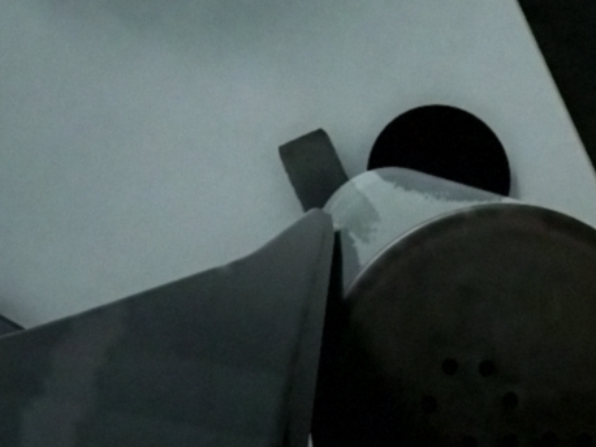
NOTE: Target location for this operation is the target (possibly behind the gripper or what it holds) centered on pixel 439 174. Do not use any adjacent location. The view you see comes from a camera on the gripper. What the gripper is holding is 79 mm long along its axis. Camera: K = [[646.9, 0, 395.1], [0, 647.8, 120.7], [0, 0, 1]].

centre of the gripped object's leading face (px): (392, 246)
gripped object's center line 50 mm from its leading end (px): (438, 309)
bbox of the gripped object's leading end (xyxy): [313, 167, 468, 325]
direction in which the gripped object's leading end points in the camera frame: [-0.12, 0.03, 0.99]
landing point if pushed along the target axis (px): (388, 248)
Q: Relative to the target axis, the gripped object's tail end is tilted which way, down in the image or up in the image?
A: down
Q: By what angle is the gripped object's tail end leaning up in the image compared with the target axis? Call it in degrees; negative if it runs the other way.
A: -12
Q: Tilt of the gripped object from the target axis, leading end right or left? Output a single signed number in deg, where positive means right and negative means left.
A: -1
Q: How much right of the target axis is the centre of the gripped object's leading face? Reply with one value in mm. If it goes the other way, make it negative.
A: -11.6
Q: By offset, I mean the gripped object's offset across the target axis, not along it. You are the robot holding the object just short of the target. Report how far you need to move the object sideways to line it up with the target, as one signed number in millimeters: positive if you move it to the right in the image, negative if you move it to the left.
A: +11.6 mm
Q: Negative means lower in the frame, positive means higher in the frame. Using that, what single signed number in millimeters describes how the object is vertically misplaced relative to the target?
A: -16.5 mm
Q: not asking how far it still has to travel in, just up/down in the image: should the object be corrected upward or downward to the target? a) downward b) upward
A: b
